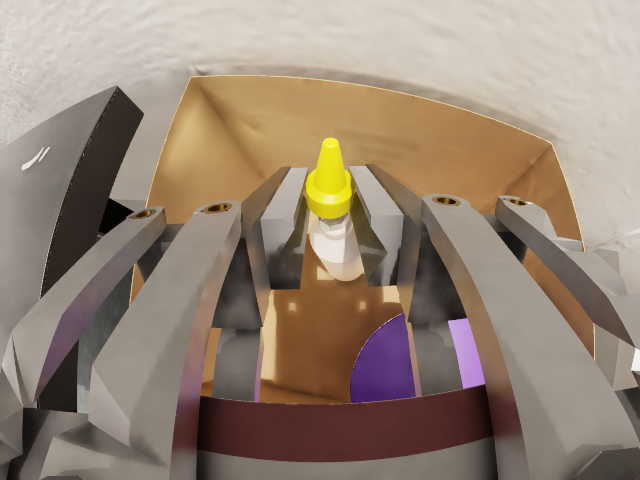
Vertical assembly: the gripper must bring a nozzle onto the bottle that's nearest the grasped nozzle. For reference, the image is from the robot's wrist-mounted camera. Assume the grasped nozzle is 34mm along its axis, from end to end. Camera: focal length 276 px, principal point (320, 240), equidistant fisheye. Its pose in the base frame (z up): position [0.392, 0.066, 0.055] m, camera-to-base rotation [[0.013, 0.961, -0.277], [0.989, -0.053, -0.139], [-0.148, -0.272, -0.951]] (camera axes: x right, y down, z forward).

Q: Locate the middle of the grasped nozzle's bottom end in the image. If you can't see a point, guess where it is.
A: (329, 199)
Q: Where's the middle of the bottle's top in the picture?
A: (332, 211)
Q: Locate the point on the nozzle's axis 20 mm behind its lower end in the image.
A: (330, 169)
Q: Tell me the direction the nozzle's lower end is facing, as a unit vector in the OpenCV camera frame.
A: [0.02, 0.45, 0.89]
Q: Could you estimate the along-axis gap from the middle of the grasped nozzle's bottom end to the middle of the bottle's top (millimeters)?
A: 14
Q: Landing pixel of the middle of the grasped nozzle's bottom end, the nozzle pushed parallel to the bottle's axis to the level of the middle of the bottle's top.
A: (333, 211)
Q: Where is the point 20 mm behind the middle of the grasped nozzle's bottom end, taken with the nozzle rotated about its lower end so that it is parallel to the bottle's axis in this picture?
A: (323, 177)
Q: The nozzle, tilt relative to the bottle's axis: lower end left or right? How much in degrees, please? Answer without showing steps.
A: 9.7° left
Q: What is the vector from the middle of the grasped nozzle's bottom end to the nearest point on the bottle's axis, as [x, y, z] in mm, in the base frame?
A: [-0.4, -0.3, 0.0]
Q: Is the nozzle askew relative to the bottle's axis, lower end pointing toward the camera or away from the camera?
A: toward
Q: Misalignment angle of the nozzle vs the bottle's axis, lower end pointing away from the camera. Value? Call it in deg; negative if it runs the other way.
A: -8.8
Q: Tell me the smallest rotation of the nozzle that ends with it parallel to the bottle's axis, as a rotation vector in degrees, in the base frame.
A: [7, 11, 0]
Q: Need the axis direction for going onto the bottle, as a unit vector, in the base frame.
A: [0.00, 0.00, -1.00]
